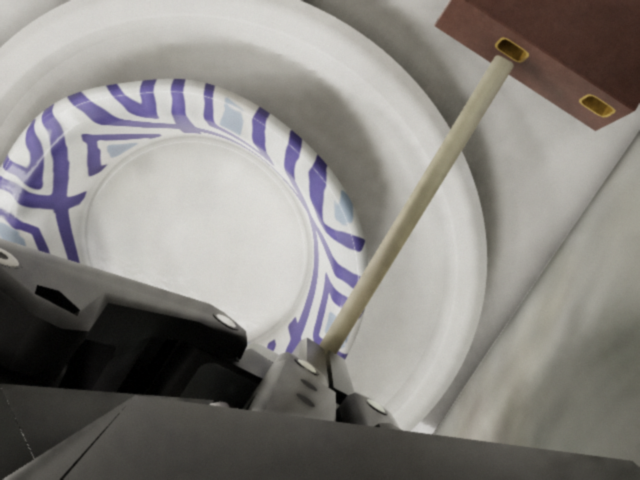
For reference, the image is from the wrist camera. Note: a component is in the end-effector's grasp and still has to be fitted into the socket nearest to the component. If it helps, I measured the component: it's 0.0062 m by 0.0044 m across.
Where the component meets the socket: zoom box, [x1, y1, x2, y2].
[450, 30, 570, 150]
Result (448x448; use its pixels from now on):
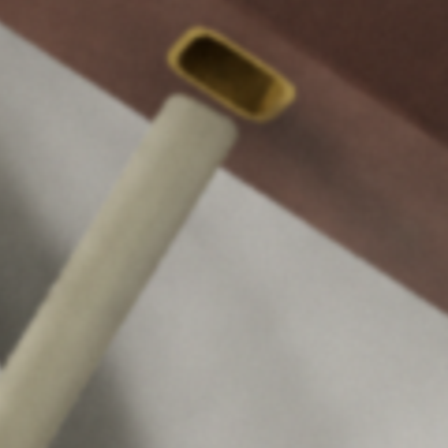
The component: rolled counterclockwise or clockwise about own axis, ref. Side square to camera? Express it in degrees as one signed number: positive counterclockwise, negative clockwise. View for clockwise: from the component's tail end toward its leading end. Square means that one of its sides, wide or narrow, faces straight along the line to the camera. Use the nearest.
0
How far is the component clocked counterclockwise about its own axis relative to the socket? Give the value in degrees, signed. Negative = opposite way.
8
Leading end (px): [202, 118]
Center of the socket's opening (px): [230, 75]
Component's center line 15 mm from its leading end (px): [108, 271]
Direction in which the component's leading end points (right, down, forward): [0.53, -0.83, 0.15]
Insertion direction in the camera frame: [0.52, -0.84, 0.15]
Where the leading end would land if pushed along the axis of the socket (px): [229, 73]
